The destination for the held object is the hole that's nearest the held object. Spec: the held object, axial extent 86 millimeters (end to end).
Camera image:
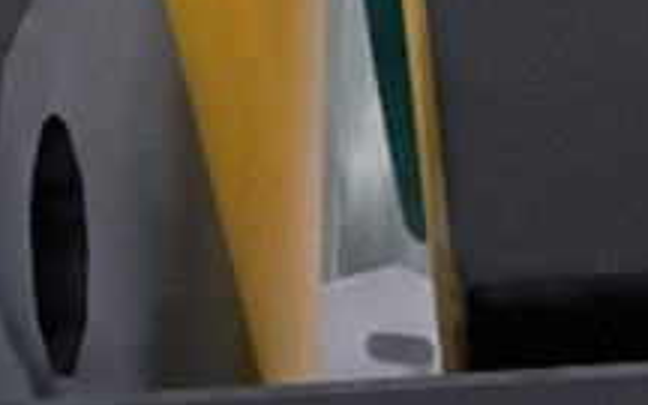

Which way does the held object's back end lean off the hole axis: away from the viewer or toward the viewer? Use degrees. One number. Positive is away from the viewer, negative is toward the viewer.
-21

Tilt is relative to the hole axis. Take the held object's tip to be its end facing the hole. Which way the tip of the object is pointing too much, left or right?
It points too much to the right.

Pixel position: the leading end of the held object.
(422, 236)

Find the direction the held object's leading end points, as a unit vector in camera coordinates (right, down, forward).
[0.07, 0.69, 0.72]

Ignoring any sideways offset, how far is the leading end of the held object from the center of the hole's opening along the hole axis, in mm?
15 mm

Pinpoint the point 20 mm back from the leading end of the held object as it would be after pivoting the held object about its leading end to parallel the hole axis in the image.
(458, 66)

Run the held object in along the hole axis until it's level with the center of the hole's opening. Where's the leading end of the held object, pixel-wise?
(399, 349)
